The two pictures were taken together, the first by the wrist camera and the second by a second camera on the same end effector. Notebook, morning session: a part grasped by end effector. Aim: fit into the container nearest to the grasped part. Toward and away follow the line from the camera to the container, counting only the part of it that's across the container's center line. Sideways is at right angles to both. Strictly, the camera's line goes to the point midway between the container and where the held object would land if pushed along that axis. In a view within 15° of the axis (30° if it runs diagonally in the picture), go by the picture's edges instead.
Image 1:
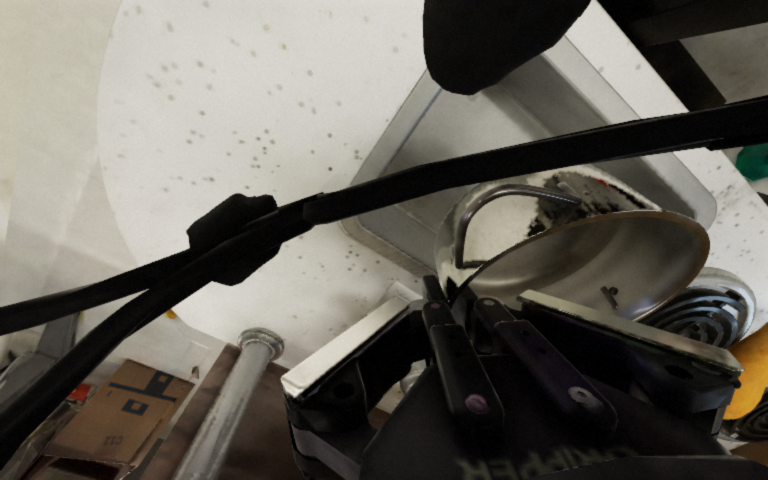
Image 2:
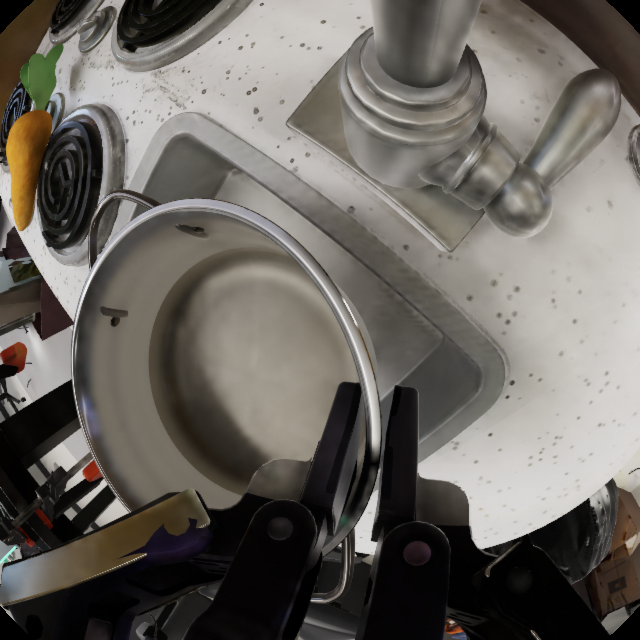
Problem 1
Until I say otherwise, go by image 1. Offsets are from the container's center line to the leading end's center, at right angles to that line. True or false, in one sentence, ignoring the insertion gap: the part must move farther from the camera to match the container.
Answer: True, it must move farther from the camera.
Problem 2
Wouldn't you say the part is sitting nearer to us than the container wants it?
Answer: Yes
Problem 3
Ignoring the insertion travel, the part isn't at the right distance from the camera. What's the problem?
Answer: It's too close to the camera.
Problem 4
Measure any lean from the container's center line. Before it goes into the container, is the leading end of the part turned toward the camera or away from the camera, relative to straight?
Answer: toward
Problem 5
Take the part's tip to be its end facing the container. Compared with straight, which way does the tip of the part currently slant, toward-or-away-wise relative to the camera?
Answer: Toward the camera
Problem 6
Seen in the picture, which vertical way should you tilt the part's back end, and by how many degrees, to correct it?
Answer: Up, 9.8°
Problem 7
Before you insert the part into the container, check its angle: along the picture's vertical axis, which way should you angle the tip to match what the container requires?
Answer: Down
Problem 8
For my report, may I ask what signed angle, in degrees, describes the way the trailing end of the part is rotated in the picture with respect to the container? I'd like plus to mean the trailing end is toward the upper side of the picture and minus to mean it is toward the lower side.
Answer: -9.8°
